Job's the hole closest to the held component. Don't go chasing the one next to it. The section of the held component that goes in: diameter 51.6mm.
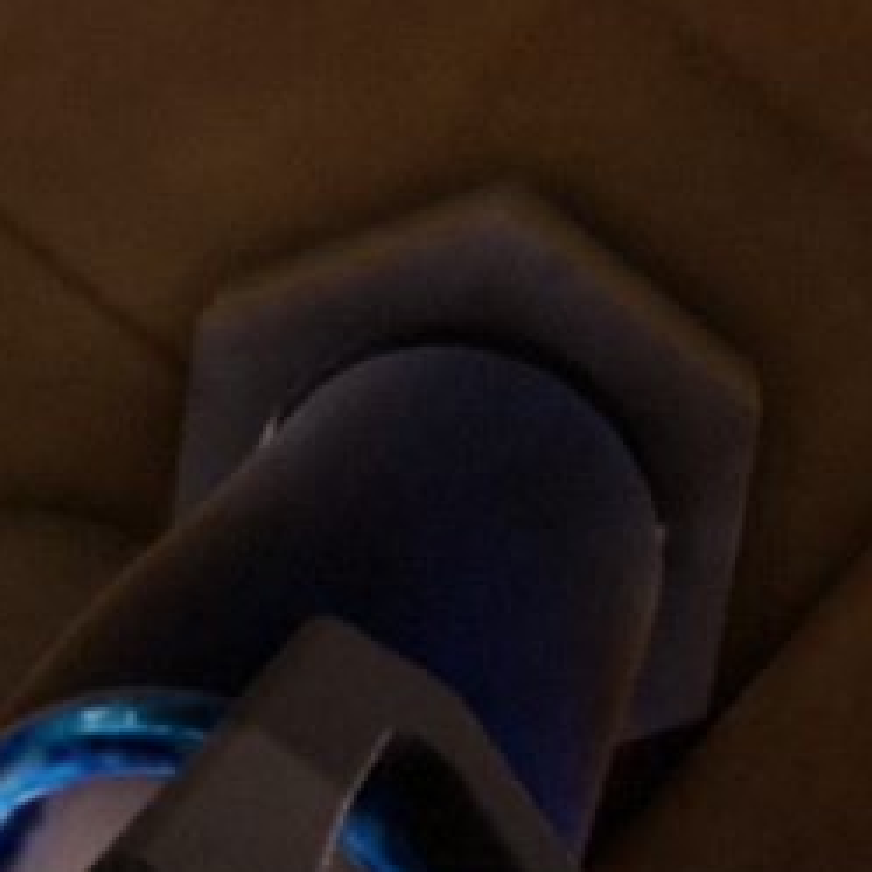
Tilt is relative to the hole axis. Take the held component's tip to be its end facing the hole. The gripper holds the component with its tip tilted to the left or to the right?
The tip is tilted to the right.

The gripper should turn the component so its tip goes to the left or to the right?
So the tip goes to the left.

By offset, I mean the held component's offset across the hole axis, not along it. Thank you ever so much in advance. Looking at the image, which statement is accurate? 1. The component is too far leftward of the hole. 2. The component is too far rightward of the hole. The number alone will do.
2

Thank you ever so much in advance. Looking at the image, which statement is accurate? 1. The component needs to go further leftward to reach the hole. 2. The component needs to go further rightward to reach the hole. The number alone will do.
1

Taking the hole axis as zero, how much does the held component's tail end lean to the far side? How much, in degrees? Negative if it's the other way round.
-1

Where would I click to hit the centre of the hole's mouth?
[453, 522]

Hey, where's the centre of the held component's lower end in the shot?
[456, 543]

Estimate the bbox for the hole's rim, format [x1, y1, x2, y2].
[247, 323, 662, 714]

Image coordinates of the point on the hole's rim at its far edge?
[401, 708]

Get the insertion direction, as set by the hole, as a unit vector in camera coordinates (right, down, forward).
[0.07, -0.21, 0.98]

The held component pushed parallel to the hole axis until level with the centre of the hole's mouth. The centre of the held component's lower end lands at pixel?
[463, 520]

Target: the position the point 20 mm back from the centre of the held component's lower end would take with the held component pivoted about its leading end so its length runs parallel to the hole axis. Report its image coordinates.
[437, 611]

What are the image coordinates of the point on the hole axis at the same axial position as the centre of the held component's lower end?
[447, 545]
